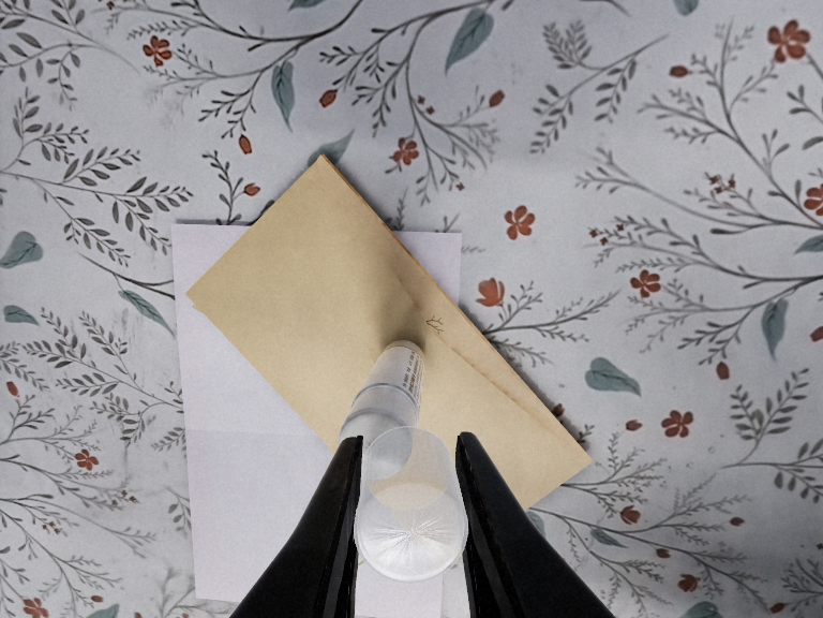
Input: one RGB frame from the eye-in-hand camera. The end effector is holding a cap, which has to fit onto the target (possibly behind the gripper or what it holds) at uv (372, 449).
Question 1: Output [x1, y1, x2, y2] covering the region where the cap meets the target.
[350, 380, 550, 580]
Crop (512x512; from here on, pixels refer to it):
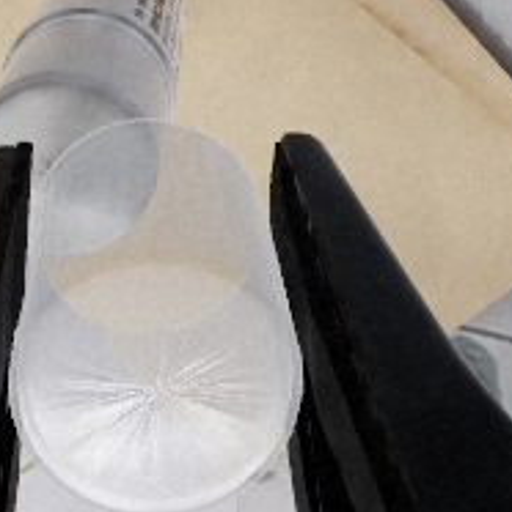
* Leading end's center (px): [148, 228]
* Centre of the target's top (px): [57, 178]
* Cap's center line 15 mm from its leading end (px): [152, 315]
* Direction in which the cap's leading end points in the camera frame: [-0.04, -0.13, 0.99]

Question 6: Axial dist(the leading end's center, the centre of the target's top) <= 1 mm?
No
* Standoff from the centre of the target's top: 7 mm
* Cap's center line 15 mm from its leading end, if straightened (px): [134, 317]
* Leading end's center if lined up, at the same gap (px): [46, 209]
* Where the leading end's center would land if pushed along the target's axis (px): [153, 195]

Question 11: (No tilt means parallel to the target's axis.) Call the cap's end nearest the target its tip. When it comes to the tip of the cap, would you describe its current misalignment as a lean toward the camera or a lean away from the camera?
Away

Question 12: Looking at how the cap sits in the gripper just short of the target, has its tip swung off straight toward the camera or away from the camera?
Its tip has swung 2.3° away from the camera.

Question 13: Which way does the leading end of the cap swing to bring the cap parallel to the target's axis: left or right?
Right

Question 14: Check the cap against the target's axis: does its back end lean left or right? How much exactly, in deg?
Right, 6.2 degrees
